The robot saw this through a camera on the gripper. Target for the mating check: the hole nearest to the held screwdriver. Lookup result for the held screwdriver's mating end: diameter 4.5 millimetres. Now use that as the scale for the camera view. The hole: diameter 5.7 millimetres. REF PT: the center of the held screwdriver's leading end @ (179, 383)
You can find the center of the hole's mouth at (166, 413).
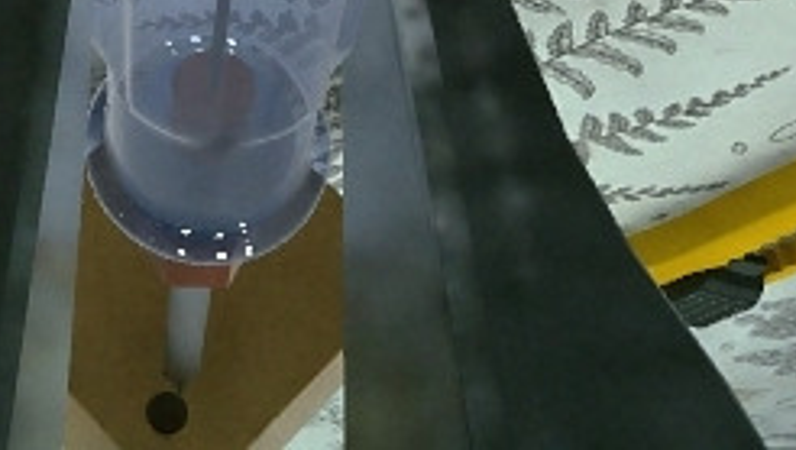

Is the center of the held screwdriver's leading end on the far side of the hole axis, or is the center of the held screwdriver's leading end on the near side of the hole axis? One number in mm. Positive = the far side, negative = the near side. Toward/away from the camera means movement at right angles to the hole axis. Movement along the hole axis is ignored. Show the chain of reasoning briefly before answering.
Leading end at (179, 383), hole at (166, 413)
Gap along the axis ≈ 6.6 mm
Pushed straight in, it lands at (176, 397)
Its miss has a component of 17.2 px to the far side
Scale that way ≈ 7.54 px/mm
Offset = 17.2 / 7.54 = 2.3 mm
So: 2.3
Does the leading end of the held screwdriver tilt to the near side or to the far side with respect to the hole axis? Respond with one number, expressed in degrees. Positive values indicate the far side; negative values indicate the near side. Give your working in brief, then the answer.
If it were straight, the held screwdriver would be seen about 16° from end-on
It's seen about 14° from end-on
Its rear end leans 16 - 14 = 2° to the near side, so its leading end points to the far side
So: 2
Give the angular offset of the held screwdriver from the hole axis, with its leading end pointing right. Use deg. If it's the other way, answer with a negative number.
1
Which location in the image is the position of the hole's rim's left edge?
(146, 409)
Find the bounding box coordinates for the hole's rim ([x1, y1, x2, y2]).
[145, 391, 187, 435]
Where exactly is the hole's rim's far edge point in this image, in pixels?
(170, 391)
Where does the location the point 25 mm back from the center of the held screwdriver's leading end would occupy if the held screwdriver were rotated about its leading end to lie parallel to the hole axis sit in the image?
(189, 323)
